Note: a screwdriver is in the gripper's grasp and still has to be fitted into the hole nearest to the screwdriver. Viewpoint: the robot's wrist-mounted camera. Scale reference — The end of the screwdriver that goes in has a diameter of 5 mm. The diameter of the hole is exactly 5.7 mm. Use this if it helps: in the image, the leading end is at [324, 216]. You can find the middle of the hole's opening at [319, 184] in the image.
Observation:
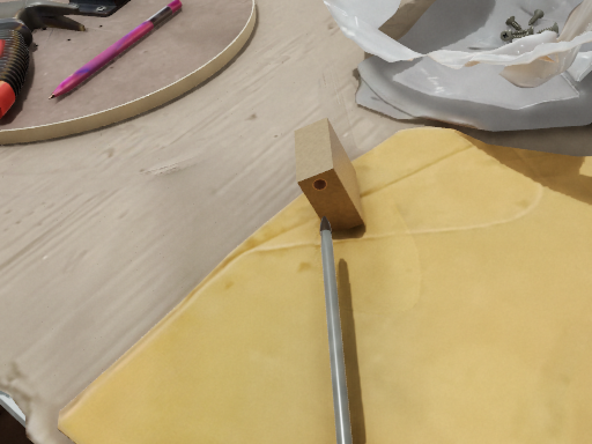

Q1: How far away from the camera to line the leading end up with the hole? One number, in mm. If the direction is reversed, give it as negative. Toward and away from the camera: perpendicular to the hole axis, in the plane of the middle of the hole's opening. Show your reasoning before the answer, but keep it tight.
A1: Leading end at [324, 216], hole at [319, 184]
Gap along the axis ≈ 13.2 mm
Pushed straight in, it lands at [322, 196]
Its miss has a component of 12.4 px away from the camera
Scale that way ≈ 1.71 px/mm
Offset = 12.4 / 1.71 = 7.3 mm
Final answer: -7.3
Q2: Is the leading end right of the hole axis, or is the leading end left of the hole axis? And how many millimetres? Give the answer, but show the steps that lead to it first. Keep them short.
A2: Leading end at [324, 216], hole at [319, 184]
Gap along the axis ≈ 13.2 mm
Pushed straight in, it lands at [322, 196]
Its miss has a component of 1.4 px right
Scale that way ≈ 2.25 px/mm
Offset = 1.4 / 2.25 = 0.6 mm
Final answer: right, 0.6 mm
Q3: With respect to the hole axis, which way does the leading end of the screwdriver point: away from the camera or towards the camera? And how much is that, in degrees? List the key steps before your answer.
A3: Leading end at [324, 216]
50 mm back along its center line: [332, 312]
If it were straight, that would be at [332, 308]
The difference has a component of 4.1 px away from the camera
At about 1.67 px/mm, that's 4.1 / 1.67 = 2.5 mm
Its rear end leans asin(2.5 / 50) = 3° that way, so its leading end points towards the camera
Final answer: towards, 3°
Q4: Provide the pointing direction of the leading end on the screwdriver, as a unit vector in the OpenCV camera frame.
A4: [-0.03, -0.72, 0.69]
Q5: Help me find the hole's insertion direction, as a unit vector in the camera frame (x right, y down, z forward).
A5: [-0.03, -0.69, 0.73]
